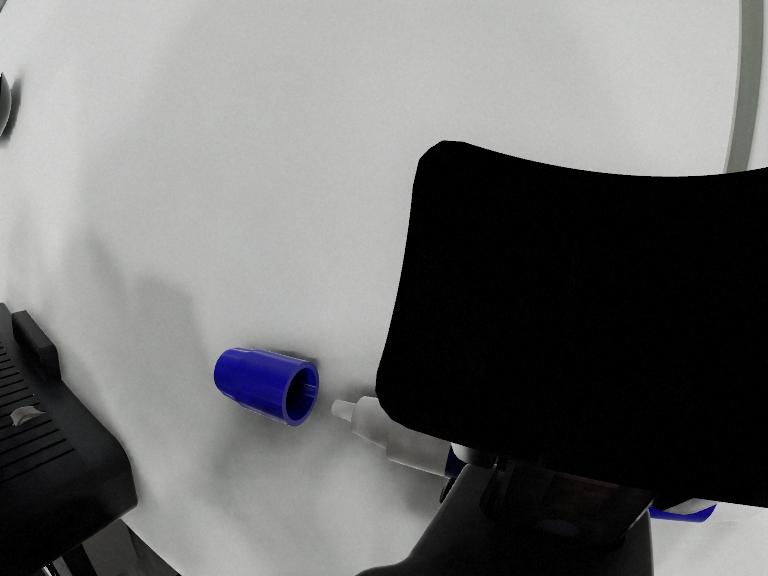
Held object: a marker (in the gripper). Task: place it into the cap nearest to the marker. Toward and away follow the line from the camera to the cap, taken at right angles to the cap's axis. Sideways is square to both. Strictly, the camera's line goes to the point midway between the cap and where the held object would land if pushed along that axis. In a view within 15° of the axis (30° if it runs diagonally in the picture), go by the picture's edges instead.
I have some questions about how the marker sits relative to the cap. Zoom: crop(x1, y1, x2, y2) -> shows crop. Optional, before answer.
crop(220, 310, 450, 540)
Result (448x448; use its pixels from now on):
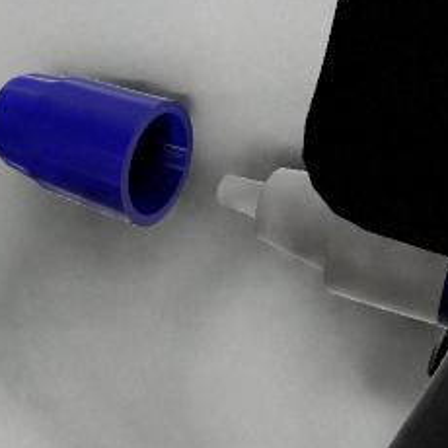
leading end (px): [224, 188]
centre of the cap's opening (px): [159, 164]
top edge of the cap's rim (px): [174, 113]
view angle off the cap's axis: 61°
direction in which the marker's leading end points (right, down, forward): [-0.91, -0.17, 0.37]
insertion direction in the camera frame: [-0.92, -0.14, 0.36]
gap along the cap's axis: 9.8 mm
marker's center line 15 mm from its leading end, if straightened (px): [327, 217]
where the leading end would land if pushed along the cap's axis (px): [163, 169]
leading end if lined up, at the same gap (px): [220, 182]
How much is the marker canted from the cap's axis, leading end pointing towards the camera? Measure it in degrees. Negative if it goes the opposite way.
0
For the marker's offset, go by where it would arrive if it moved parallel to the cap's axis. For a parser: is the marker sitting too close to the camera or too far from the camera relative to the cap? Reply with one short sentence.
It is too far from the camera.
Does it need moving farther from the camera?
No.
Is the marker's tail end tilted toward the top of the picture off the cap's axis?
no
